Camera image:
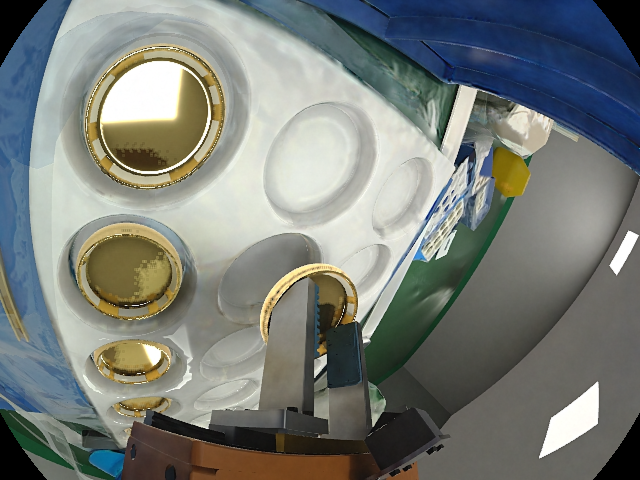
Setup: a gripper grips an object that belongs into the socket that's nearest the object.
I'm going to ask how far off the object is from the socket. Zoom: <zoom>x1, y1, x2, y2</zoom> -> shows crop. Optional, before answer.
<zoom>160, 180, 360, 380</zoom>
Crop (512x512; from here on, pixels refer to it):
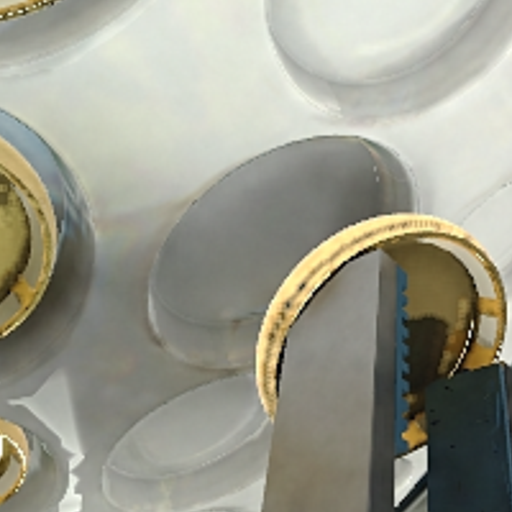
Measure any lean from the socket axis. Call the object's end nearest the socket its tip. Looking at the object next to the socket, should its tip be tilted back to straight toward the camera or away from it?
Its tip should be tilted back toward the camera.
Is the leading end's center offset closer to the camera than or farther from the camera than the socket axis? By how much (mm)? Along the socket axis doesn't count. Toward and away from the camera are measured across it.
0.3 mm closer
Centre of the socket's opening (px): [294, 266]
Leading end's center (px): [379, 337]
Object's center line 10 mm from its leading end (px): [400, 356]
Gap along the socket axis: 34.3 mm
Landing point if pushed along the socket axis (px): [313, 251]
